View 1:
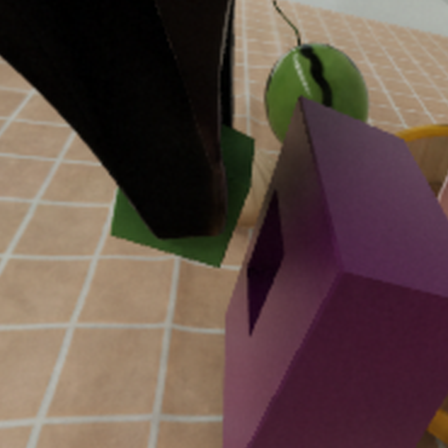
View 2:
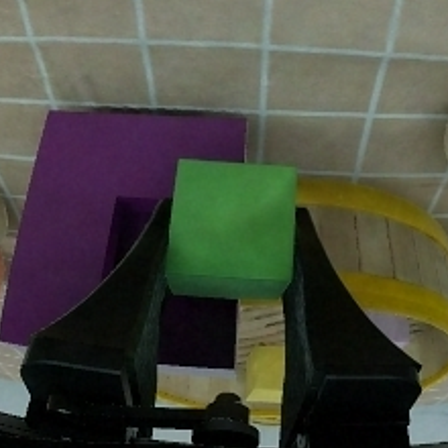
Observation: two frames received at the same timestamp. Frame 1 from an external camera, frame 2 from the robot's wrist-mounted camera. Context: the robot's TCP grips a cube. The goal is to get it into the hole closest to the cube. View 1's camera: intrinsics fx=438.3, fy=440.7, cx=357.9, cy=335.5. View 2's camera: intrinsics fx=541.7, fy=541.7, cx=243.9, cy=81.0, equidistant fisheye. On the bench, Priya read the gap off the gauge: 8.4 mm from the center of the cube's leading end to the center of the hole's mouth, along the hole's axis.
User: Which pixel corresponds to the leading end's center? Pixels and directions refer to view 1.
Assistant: [238, 203]

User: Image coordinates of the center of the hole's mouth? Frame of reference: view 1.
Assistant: [262, 262]

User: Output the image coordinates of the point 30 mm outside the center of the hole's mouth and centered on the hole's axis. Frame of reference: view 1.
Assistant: [160, 237]

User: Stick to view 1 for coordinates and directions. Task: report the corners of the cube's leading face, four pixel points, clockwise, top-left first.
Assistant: [256, 136], [251, 186], [219, 270], [227, 215]

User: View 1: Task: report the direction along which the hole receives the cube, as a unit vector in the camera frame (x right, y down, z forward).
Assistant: [0.89, 0.16, 0.43]

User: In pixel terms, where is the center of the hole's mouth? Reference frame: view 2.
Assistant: [157, 244]

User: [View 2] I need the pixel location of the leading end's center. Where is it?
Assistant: [229, 249]

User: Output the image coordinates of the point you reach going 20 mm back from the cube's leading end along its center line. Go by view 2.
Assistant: [232, 232]

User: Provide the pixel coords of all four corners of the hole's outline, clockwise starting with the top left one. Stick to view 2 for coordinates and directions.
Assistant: [114, 195], [213, 201], [206, 297], [99, 288]

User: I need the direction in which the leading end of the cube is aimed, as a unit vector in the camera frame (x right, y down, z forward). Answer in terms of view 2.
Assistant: [-0.07, 0.54, 0.84]

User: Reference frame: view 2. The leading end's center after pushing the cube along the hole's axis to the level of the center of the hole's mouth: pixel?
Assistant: [230, 256]

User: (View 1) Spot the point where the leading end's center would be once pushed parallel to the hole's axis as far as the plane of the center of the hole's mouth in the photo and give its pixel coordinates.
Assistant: [262, 210]

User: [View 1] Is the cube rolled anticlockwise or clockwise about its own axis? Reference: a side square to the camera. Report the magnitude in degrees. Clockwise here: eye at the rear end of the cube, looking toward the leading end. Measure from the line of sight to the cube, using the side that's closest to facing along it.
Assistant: 30° clockwise

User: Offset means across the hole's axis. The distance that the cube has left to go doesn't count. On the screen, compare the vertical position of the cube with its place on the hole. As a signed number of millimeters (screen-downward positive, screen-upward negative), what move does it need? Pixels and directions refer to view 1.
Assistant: +16 mm

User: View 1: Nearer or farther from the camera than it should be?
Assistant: farther

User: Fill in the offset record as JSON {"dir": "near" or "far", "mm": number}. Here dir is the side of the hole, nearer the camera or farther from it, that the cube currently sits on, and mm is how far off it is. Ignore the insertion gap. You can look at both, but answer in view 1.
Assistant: {"dir": "far", "mm": 20}

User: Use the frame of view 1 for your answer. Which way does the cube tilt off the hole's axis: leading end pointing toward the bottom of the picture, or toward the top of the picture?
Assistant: Down

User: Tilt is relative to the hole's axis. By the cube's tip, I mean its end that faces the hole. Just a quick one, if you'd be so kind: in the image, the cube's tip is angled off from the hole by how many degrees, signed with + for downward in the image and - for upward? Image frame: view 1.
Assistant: +5°
